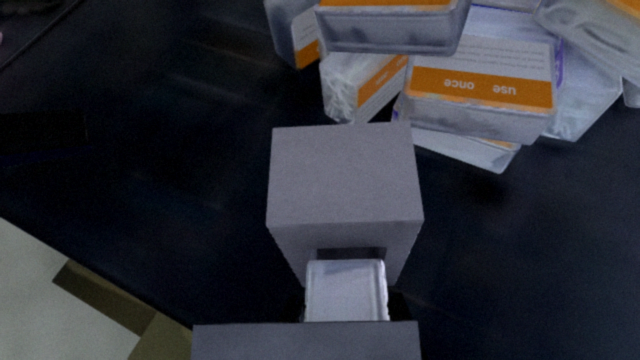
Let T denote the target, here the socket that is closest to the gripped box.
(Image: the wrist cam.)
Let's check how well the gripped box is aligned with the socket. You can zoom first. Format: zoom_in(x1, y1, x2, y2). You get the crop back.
zoom_in(240, 180, 400, 340)
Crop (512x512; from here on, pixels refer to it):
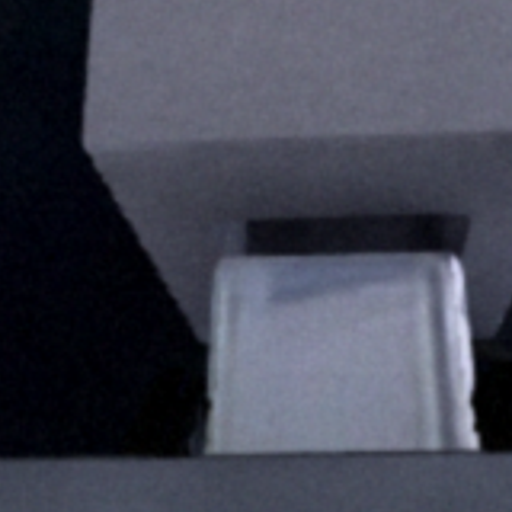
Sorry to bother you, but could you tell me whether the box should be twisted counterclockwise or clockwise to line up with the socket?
Clockwise
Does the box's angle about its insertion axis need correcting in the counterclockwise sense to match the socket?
No.
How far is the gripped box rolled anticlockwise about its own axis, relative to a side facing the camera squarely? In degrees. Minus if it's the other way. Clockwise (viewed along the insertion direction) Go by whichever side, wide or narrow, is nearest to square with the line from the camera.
2
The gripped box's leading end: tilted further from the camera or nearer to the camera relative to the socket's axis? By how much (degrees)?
13 degrees further
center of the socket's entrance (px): [343, 273]
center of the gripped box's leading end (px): [344, 331]
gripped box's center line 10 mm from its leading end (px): [346, 393]
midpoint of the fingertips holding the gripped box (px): [342, 466]
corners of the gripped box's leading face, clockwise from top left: [218, 249], [454, 241], [448, 398], [259, 402]
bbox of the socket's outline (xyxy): [207, 212, 473, 317]
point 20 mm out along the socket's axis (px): [347, 401]
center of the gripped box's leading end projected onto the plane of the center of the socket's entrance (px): [342, 269]
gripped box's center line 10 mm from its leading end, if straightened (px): [347, 397]
